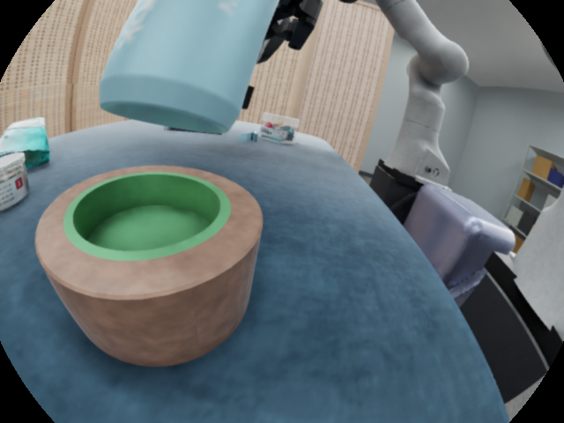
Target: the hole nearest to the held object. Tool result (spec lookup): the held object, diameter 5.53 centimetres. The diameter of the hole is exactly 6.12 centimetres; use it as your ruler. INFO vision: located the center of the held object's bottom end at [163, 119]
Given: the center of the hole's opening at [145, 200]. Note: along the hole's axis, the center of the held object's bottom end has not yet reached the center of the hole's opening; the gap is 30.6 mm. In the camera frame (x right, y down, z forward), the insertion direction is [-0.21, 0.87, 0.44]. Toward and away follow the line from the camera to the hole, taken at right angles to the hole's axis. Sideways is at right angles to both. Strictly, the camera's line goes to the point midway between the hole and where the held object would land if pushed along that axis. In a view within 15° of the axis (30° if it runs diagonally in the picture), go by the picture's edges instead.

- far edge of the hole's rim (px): [146, 174]
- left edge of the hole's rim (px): [75, 207]
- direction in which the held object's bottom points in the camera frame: [-0.24, 0.96, 0.18]
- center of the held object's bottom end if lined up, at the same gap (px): [145, 120]
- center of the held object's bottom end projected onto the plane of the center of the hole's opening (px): [161, 195]
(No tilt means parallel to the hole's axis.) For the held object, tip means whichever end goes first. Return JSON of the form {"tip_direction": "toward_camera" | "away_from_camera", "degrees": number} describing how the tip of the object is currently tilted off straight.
{"tip_direction": "toward_camera", "degrees": 12}
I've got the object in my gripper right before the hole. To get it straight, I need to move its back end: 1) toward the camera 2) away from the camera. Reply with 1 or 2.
1
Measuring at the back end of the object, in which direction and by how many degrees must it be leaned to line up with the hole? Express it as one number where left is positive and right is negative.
+10°
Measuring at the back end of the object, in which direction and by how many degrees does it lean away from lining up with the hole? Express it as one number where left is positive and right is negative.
-10°
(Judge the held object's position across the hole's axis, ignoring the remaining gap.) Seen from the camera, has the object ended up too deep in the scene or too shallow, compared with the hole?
Too deep
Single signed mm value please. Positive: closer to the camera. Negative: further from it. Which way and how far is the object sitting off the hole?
-4.1
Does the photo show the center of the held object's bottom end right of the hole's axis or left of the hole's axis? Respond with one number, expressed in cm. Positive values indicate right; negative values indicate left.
0.69
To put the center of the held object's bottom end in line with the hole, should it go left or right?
left
